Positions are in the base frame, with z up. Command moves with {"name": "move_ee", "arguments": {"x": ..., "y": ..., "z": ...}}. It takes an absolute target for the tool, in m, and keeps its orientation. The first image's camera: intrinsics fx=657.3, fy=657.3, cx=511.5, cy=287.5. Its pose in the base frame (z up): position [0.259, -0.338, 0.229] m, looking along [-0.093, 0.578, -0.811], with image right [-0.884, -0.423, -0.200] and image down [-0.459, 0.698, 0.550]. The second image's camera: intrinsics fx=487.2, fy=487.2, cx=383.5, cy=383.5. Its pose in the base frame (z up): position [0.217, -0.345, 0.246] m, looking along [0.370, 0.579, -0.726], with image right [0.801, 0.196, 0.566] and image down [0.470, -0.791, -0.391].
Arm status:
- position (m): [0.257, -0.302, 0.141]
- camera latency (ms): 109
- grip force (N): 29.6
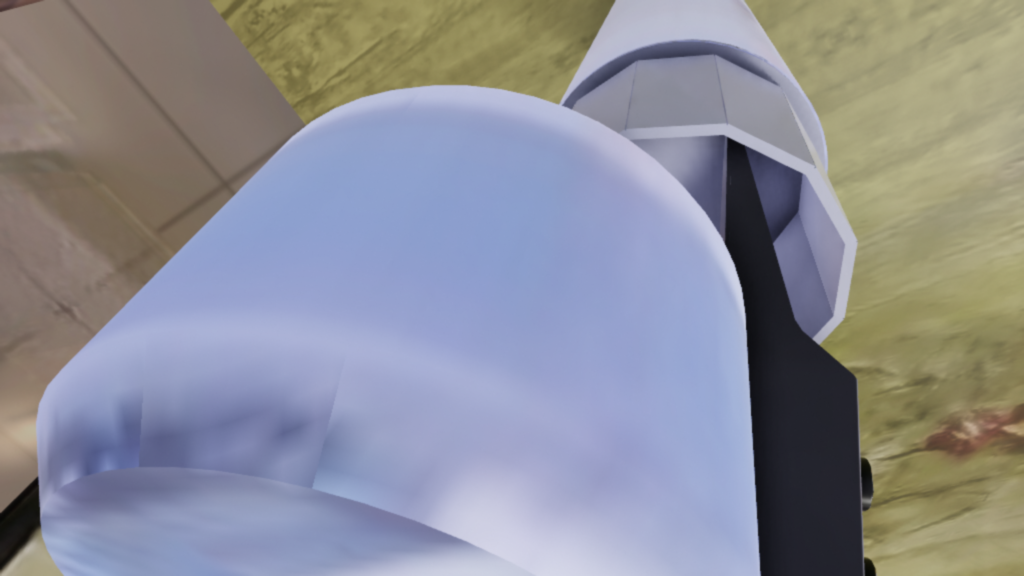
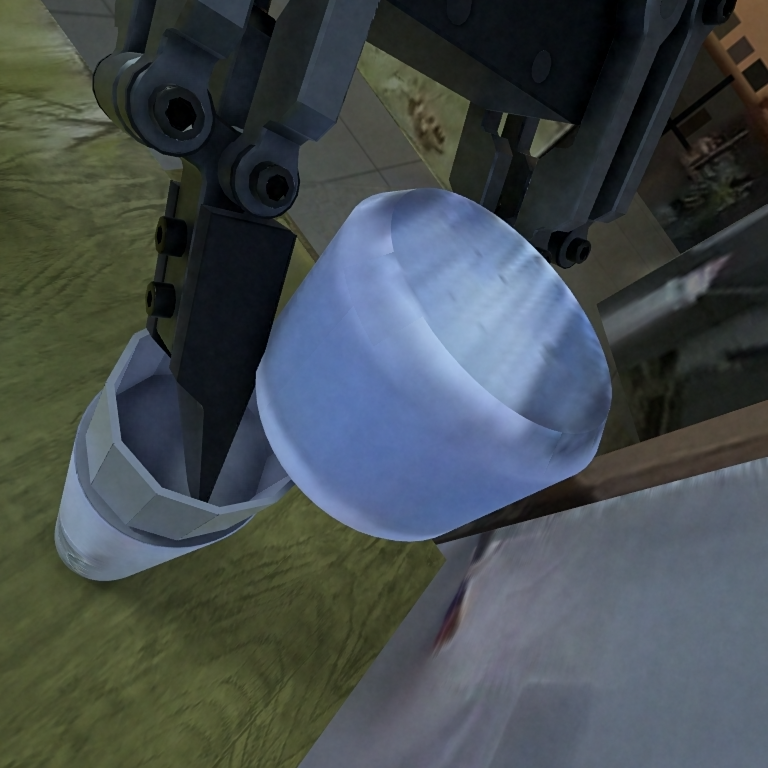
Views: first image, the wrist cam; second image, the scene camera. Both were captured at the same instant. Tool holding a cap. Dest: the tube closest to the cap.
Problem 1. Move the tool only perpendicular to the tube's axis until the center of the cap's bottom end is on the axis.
{"name": "move_ee", "arguments": {"x": 0.234, "y": -0.303, "z": 0.141}}
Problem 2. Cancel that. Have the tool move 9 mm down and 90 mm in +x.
{"name": "move_ee", "arguments": {"x": 0.347, "y": -0.302, "z": 0.132}}
